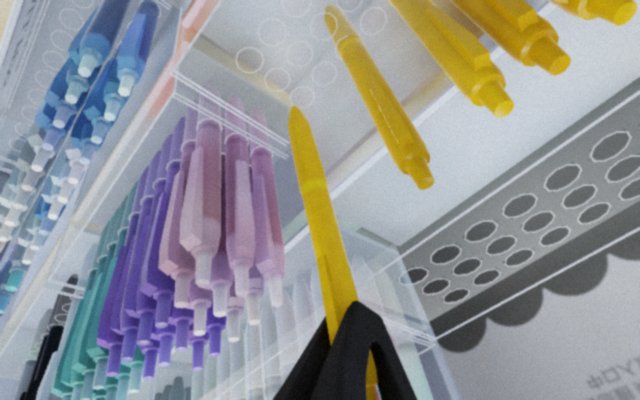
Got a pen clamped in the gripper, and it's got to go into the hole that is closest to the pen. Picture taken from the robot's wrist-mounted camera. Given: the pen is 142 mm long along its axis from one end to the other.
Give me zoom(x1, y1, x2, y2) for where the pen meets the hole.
zoom(250, 70, 350, 170)
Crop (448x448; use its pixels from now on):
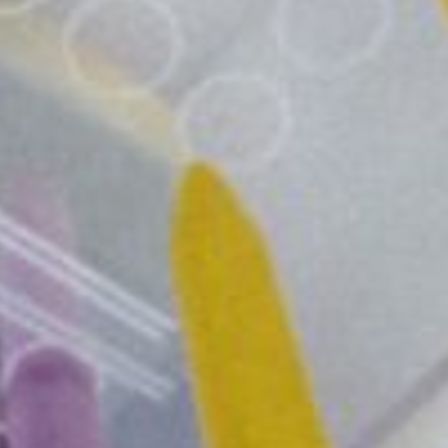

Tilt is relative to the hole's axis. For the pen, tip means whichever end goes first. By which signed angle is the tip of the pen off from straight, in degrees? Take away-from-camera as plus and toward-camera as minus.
-10°

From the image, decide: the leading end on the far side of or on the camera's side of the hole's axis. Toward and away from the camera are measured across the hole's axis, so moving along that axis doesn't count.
far side

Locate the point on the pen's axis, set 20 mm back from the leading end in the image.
[229, 295]

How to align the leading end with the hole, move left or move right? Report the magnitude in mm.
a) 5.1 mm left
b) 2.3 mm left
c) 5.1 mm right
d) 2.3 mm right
c

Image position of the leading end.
[197, 166]

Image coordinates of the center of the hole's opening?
[233, 123]

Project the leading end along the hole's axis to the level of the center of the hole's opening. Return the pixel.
[192, 146]

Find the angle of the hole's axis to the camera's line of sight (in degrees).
32

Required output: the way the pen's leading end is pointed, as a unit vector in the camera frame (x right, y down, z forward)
[-0.21, -0.82, 0.54]

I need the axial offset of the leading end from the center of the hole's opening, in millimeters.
4.2
